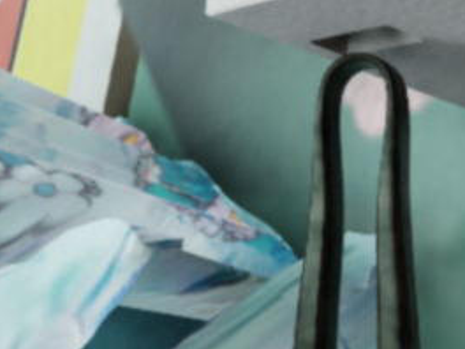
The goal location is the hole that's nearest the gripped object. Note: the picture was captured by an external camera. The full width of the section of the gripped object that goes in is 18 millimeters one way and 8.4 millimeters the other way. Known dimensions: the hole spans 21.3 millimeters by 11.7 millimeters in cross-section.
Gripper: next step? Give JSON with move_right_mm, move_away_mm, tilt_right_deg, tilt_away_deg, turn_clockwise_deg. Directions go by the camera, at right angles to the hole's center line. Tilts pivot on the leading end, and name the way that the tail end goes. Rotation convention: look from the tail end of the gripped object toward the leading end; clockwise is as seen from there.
{"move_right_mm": 0.1, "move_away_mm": -0.2, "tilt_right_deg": -2, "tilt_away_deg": -2, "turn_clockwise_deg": -18}
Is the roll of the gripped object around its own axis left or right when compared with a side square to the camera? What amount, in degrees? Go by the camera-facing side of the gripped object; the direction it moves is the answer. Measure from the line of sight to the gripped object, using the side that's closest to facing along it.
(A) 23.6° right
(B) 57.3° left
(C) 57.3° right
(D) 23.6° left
D
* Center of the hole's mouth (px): x=365, y=41
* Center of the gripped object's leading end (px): x=363, y=56
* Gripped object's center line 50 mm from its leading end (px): x=357, y=314
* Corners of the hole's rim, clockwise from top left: x=306, y=41, x=387, y=24, x=425, y=40, x=345, y=56
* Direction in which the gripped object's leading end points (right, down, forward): [0.02, -0.97, 0.22]
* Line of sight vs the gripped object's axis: 75.5°
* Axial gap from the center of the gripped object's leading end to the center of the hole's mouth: 3.0 mm
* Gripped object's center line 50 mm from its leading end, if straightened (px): x=348, y=314
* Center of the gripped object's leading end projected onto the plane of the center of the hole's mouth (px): x=364, y=41
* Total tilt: 2.6°
